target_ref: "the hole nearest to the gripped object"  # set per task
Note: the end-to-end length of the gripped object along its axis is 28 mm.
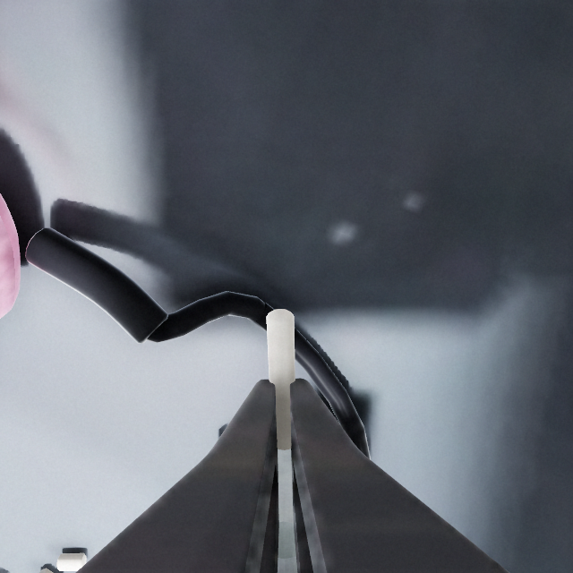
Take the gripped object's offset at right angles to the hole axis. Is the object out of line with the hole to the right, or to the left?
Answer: left
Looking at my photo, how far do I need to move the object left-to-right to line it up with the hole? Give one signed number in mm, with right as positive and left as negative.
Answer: +0.7 mm
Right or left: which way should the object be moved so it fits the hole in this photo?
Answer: right
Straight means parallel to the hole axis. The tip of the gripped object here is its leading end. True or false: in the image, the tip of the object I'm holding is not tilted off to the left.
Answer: True
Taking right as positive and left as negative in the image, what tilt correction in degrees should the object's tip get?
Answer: -3.1°
